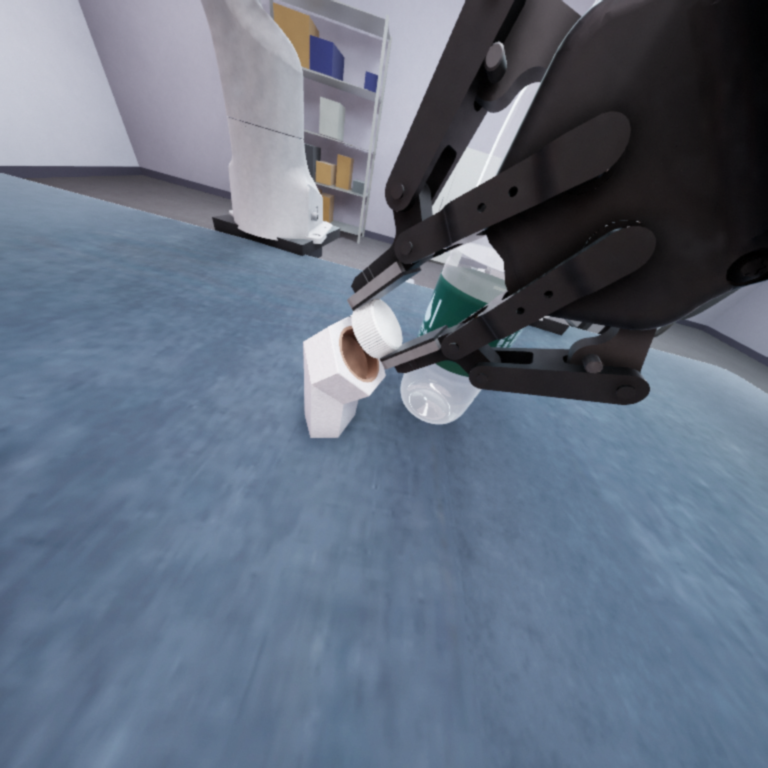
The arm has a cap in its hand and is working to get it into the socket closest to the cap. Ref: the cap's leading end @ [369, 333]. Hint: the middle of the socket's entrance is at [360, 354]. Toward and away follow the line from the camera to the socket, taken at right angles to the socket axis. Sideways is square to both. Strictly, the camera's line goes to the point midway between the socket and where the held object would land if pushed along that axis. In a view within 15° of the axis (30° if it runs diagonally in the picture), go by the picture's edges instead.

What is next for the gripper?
Tilt the cap's tail end 3° toward the viewer, pivoting on its leading end. Shift the cap 8.6 mm toward the bottom of the picture. Then guide it straight in.

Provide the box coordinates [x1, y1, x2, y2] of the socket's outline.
[341, 329, 377, 379]

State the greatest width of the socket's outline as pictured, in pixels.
54 px

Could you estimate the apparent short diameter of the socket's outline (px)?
30 px

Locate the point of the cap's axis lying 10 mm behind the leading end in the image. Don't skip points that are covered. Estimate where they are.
[383, 326]

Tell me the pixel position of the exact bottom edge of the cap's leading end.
[381, 357]

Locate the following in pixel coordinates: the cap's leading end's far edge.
[379, 329]

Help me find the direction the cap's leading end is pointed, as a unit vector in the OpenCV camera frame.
[-0.81, 0.31, 0.49]

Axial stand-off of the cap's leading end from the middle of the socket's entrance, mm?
11.8 mm

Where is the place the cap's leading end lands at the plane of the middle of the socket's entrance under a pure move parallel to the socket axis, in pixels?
[354, 341]

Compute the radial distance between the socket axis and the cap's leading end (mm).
8.6 mm
